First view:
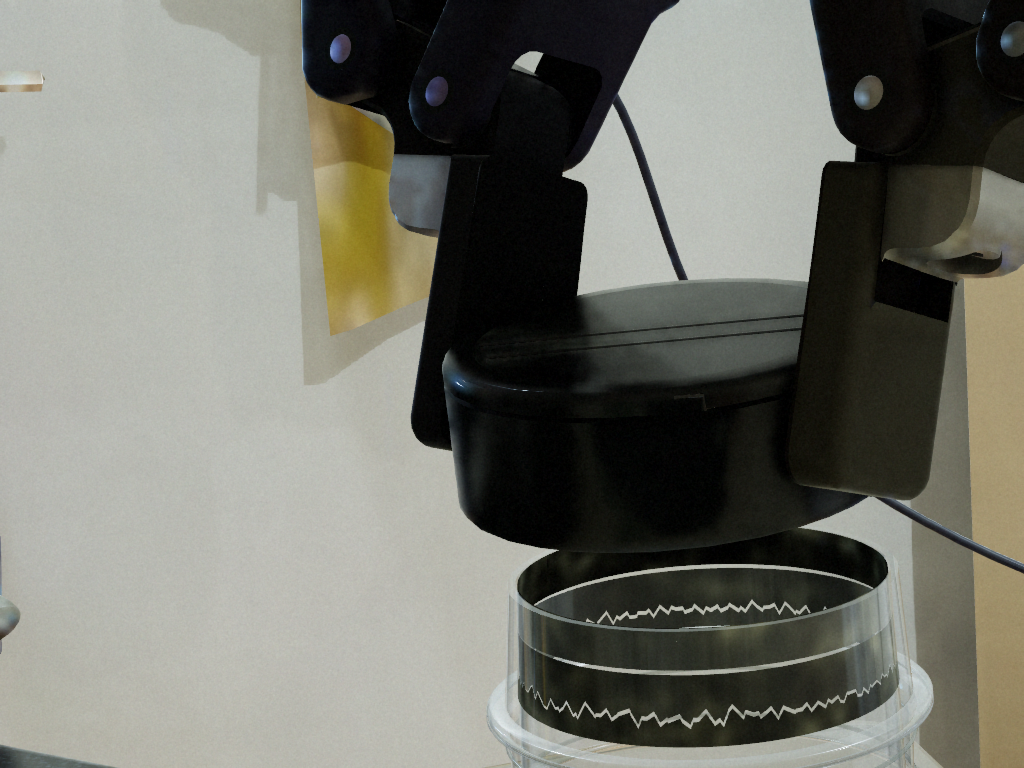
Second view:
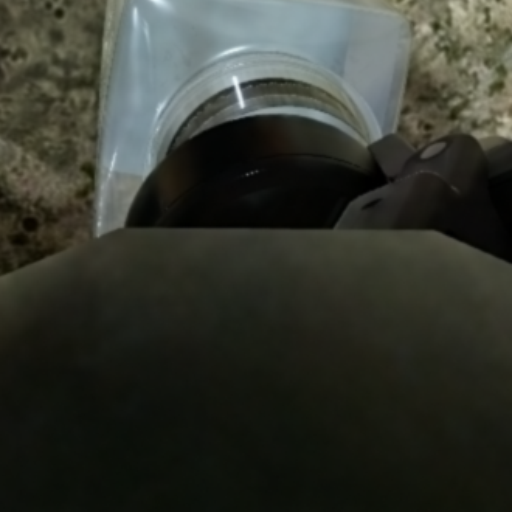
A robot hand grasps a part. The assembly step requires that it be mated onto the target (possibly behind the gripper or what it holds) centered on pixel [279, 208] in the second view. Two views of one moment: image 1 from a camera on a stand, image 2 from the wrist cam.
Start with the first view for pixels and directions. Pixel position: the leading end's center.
(676, 480)

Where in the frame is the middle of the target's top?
(701, 572)

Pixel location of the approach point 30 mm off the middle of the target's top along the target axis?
(688, 335)

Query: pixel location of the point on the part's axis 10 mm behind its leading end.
(668, 403)

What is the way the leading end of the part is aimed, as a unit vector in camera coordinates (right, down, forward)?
[0.12, 0.96, 0.26]

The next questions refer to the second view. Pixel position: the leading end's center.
(262, 238)

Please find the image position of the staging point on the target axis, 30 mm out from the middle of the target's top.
(310, 291)

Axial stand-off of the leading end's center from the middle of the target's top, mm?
10.7 mm

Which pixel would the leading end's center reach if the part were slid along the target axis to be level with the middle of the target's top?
(253, 211)

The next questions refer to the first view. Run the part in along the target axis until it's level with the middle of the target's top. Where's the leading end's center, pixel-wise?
(681, 563)

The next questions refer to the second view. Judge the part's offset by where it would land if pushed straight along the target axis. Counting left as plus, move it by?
-5.3 mm

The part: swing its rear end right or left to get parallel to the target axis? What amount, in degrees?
1° left

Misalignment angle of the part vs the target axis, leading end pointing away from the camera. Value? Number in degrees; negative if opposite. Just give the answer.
-4

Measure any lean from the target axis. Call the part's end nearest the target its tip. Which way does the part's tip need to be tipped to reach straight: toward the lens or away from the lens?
Away from the lens, by 4°.
